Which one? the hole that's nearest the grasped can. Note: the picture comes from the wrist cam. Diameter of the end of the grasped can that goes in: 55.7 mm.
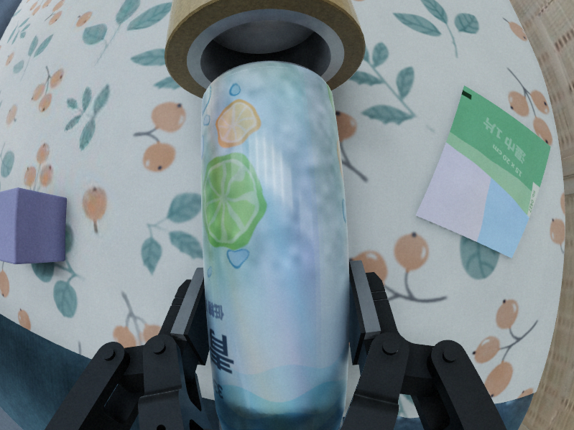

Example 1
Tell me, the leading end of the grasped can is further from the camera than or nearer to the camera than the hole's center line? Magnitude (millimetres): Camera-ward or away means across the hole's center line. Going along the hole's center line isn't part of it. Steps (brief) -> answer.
Leading end at (266, 92), hole at (266, 64)
Gap along the axis ≈ 12.1 mm
Pushed straight in, it lands at (264, 70)
Its miss has a component of 5.7 px further from the camera
Scale that way ≈ 1.24 px/mm
Offset = 5.7 / 1.24 = 4.6 mm
Answer: 4.6 mm further
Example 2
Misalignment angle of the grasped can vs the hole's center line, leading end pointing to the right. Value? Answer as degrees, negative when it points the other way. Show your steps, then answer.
Leading end at (266, 92)
50 mm back along its center line: (273, 206)
If it were straight, that would be at (275, 206)
The difference has a component of 1.7 px to the left
At about 2.56 px/mm, that's 1.7 / 2.56 = 0.7 mm
Its tail end leans asin(0.7 / 50) = 1° that way, so its leading end points to the right
Answer: 1
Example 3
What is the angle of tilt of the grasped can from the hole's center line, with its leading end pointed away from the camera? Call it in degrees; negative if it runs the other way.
0
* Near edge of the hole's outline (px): (262, 20)
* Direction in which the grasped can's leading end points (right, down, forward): [-0.04, -0.99, 0.10]
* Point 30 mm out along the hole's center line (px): (271, 125)
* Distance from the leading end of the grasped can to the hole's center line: 4.7 mm
